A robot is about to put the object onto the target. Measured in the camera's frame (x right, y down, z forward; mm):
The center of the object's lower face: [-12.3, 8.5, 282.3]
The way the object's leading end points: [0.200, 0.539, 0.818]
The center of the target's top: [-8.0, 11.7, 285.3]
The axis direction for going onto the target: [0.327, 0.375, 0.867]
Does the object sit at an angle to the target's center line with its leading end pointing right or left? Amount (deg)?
left, 7 degrees
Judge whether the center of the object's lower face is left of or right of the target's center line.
left
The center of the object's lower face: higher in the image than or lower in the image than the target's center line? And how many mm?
higher, 1.7 mm
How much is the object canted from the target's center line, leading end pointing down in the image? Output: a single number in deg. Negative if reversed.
10
